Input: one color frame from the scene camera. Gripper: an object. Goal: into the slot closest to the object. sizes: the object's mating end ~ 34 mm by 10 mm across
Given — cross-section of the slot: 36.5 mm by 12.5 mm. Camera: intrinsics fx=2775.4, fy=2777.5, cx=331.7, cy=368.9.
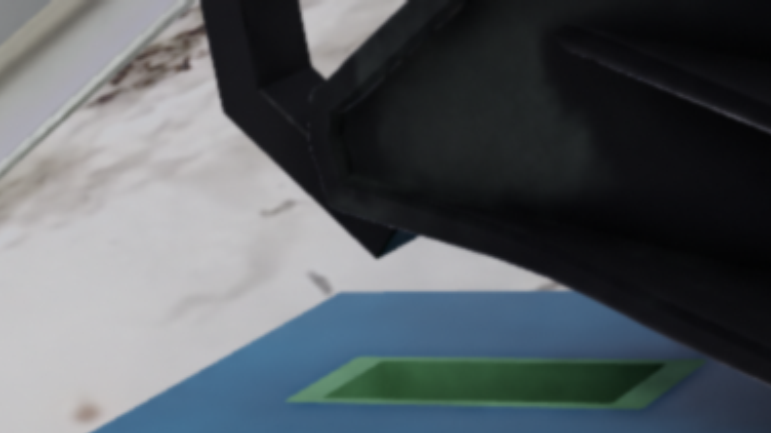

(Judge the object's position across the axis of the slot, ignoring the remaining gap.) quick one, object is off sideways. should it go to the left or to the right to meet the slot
to the right
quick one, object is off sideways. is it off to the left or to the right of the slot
to the left
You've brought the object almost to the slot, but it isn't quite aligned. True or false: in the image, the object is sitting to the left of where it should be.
True
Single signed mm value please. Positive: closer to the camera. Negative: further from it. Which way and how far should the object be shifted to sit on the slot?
5.5
